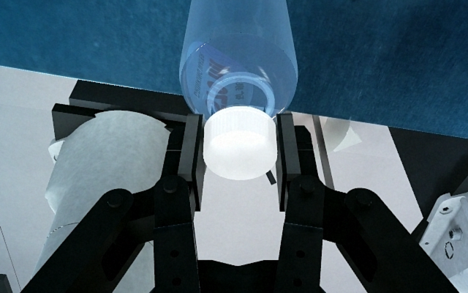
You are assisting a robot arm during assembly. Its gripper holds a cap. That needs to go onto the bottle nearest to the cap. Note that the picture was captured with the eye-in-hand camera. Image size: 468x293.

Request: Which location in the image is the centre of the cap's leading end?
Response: (240, 132)
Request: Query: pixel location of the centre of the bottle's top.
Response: (240, 104)
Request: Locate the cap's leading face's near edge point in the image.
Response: (240, 105)
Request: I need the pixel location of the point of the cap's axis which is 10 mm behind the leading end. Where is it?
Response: (240, 149)
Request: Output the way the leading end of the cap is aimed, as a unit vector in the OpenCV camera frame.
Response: [0.01, -0.75, 0.67]
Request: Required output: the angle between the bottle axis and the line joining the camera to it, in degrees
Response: 37
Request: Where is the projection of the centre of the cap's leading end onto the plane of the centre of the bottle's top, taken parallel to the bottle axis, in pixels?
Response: (240, 108)
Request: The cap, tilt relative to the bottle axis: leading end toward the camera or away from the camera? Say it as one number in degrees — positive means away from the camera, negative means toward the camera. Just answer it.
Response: -5
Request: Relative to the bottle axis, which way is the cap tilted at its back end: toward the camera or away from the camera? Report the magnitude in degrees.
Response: 5 degrees away
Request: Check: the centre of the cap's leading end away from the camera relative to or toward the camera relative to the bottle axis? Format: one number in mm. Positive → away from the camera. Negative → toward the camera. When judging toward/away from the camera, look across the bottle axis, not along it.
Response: 2
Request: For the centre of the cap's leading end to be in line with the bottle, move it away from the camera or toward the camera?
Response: Toward
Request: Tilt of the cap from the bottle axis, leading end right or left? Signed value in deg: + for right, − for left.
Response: 0
